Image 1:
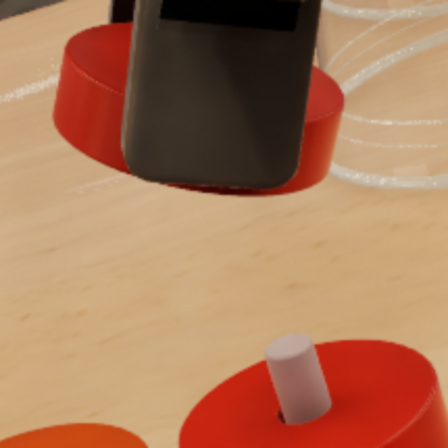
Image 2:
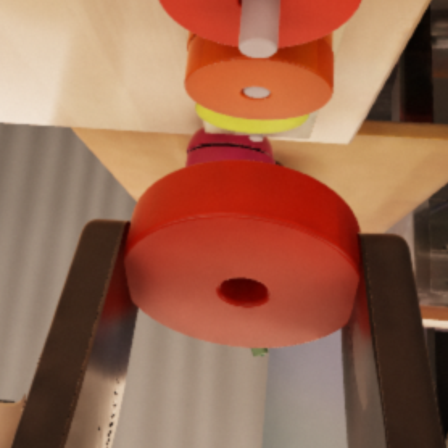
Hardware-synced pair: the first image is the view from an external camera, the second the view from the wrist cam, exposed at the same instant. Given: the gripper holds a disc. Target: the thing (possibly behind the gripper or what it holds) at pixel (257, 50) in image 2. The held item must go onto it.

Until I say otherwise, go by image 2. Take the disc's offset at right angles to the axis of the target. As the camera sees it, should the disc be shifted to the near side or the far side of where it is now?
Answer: the near side
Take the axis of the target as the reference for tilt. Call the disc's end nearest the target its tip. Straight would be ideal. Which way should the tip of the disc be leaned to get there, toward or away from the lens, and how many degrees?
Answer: Toward the lens, 27°
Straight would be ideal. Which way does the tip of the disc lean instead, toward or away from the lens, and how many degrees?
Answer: Away from the lens, 27°
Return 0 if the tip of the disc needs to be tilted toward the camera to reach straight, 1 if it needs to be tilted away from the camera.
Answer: 0
